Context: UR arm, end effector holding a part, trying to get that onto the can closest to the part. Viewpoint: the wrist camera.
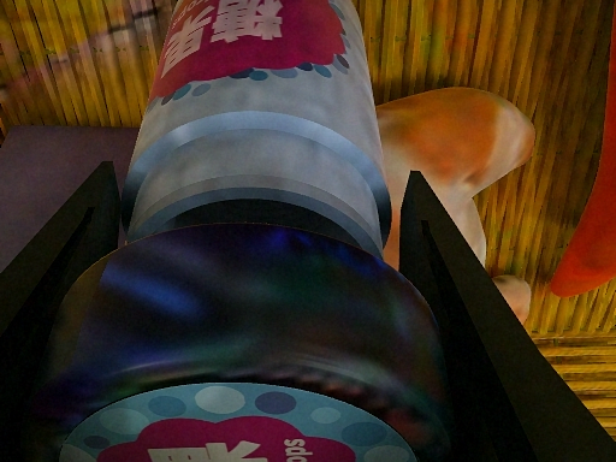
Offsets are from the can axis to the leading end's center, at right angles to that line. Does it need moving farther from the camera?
Yes.
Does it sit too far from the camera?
No.
